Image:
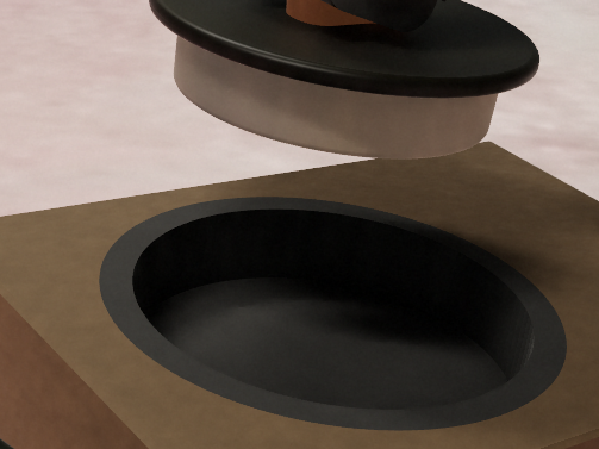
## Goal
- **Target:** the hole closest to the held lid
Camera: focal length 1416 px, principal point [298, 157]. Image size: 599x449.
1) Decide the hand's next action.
Move the held lid 5.5 mm to the right and 17.5 mm nearer to the camera. Then push it straight in.
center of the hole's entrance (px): [334, 296]
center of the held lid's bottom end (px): [331, 99]
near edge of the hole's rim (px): [318, 403]
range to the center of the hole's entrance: 21.1 cm
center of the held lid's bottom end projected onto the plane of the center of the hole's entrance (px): [307, 240]
